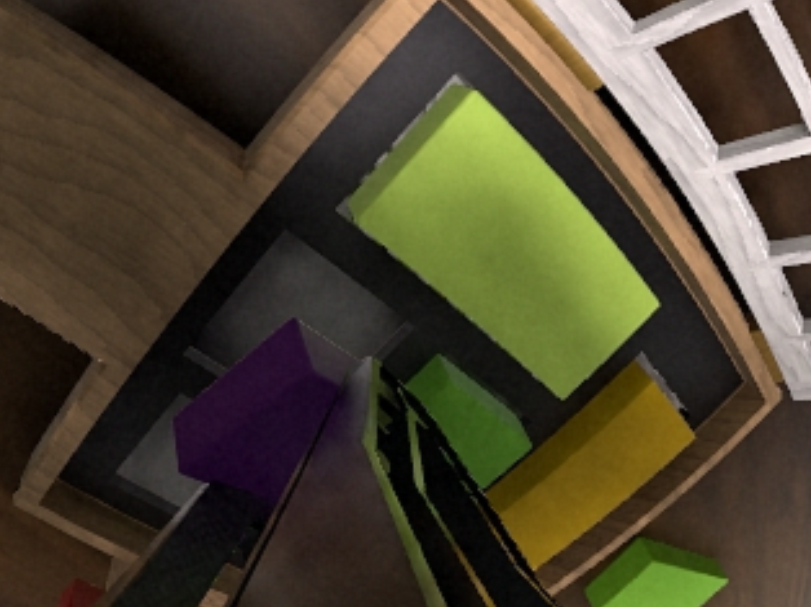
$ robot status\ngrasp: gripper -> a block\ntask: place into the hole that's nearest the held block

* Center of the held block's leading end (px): x=287, y=400
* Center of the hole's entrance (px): x=298, y=340
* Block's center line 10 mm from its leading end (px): x=301, y=450
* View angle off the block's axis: 52°
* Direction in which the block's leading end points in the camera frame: [-0.21, -0.71, 0.68]
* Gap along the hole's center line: 12.0 mm
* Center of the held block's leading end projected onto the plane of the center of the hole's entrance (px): x=285, y=361
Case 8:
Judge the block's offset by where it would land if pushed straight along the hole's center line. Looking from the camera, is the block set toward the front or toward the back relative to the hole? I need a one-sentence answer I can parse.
It is set toward the back.
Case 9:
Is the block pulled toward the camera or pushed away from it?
pushed
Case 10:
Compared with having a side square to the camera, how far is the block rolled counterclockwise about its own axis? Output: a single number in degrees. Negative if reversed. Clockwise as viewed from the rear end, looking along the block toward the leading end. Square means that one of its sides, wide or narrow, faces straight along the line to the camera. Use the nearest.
33
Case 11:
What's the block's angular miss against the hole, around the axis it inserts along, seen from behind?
7 degrees clockwise
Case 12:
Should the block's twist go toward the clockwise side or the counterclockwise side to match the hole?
counterclockwise
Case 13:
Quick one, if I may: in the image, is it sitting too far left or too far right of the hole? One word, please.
left
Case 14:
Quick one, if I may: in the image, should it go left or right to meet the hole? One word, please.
right
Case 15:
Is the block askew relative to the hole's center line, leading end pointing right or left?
Left
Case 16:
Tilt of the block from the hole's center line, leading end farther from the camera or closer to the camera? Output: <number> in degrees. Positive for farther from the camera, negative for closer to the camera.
-16
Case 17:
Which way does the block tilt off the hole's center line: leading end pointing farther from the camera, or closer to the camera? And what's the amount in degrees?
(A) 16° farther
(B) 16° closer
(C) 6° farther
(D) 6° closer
B
